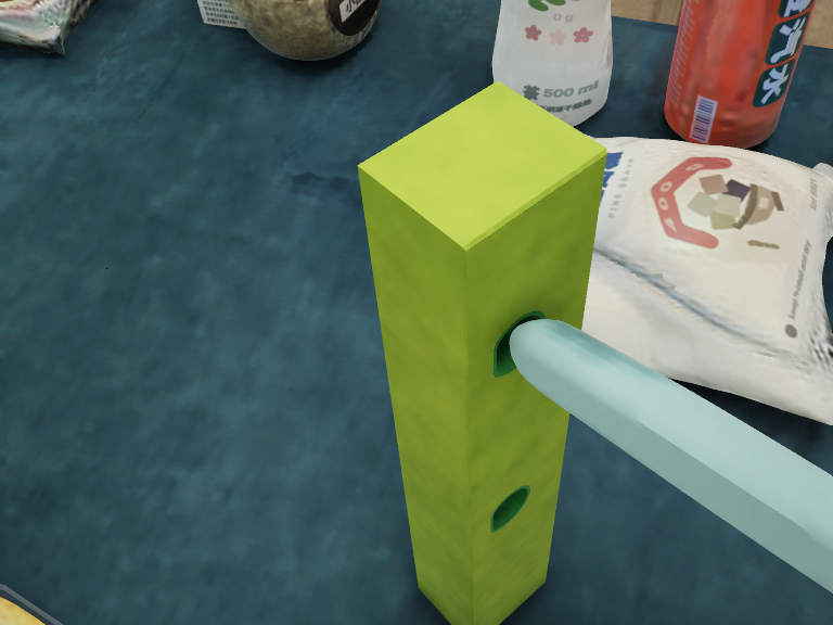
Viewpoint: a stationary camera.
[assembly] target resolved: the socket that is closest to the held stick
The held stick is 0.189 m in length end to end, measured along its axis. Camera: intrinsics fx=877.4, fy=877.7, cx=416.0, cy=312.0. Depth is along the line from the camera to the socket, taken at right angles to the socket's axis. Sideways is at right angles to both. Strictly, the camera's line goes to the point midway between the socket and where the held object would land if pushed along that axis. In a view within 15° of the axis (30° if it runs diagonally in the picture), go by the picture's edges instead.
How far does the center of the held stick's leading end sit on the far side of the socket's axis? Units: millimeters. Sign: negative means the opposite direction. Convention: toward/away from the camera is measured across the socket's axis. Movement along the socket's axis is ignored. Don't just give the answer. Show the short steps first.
Leading end at [522, 338], socket at [516, 344]
Gap along the axis ≈ 3.4 mm
Pushed straight in, it lands at [510, 328]
Its miss has a component of 14.6 px towards the camera
Scale that way ≈ 2.0 px/mm
Offset = 14.6 / 2.0 = 7.3 mm
=> -7.3
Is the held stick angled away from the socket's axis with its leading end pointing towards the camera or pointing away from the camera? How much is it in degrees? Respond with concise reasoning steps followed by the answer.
If it were straight, the held stick would be seen about 66° from end-on
It's seen about 44° from end-on
Its rear end leans 66 - 44 = 22° towards the camera, so its leading end points away from the camera
=> Away, 22°
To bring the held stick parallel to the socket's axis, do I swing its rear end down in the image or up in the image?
Down
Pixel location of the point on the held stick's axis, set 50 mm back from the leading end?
[709, 456]
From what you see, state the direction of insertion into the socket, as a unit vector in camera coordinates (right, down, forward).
[-0.65, -0.56, 0.51]
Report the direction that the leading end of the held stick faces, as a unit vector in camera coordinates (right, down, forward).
[-0.50, -0.35, 0.79]
